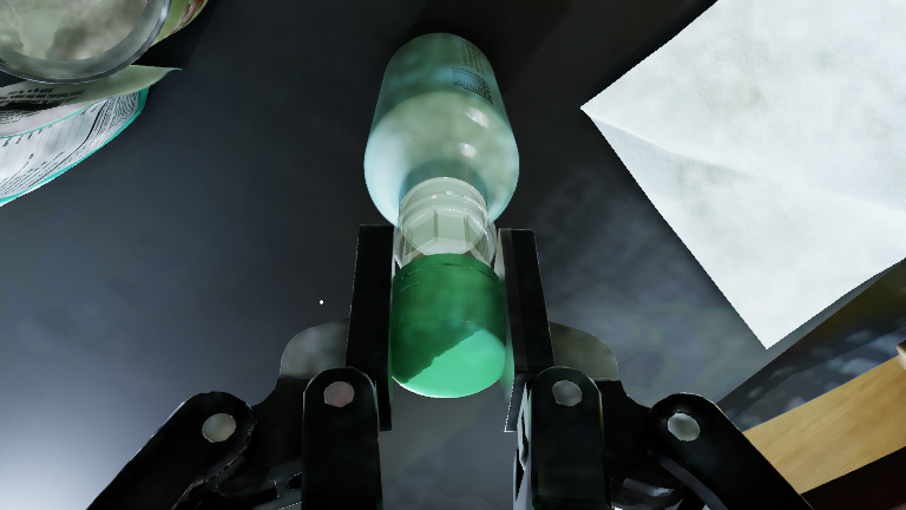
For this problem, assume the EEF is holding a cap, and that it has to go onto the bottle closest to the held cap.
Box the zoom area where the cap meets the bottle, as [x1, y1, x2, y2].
[280, 150, 510, 380]
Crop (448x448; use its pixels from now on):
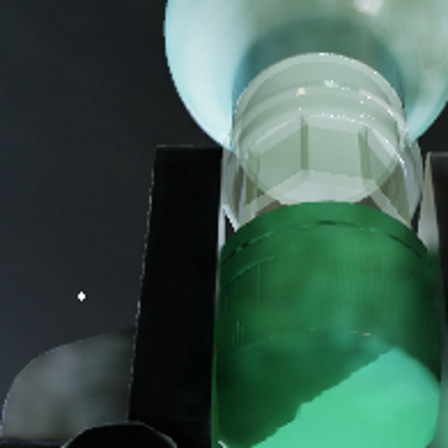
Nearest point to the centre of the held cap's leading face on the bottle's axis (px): (323, 277)
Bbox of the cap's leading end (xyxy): [209, 199, 435, 356]
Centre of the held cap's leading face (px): (322, 282)
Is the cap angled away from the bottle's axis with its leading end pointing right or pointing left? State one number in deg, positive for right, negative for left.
0
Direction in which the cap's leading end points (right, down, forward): [-0.03, -0.68, 0.73]
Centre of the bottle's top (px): (322, 248)
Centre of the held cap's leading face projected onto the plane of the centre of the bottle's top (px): (321, 253)
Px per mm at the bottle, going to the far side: 7.5
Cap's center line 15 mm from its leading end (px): (326, 387)
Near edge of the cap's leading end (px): (320, 199)
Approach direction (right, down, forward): [-0.03, -0.47, 0.88]
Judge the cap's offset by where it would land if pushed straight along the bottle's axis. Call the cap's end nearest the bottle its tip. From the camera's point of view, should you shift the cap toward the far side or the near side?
The near side
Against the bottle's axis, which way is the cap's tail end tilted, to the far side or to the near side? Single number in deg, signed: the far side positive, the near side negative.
+14
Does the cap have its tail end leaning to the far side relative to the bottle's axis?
Yes
